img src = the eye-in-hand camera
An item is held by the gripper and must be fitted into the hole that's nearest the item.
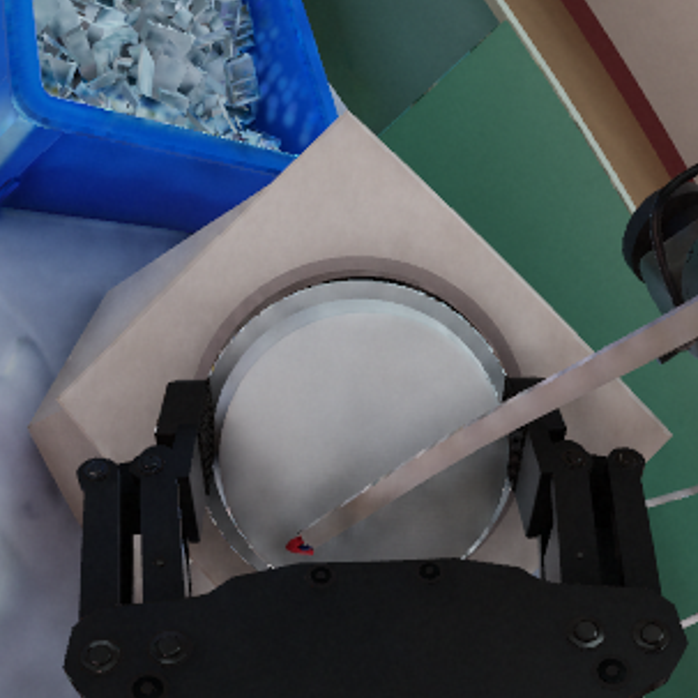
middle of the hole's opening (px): (354, 429)
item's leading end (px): (358, 444)
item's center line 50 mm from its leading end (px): (382, 486)
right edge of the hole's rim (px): (515, 427)
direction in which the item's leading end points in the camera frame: [0.01, 0.08, 1.00]
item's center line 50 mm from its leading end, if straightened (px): (325, 467)
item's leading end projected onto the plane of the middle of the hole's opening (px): (362, 441)
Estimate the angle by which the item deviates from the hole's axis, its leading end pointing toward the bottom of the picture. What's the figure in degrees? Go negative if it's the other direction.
-3.7
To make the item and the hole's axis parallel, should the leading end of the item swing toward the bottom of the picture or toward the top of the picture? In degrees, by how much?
down, 3.7 degrees
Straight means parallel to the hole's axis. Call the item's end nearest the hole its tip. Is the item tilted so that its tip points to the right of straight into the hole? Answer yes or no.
no
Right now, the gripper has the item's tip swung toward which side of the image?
Left
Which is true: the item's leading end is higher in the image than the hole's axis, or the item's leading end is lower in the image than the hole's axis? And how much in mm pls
lower, 3.0 mm
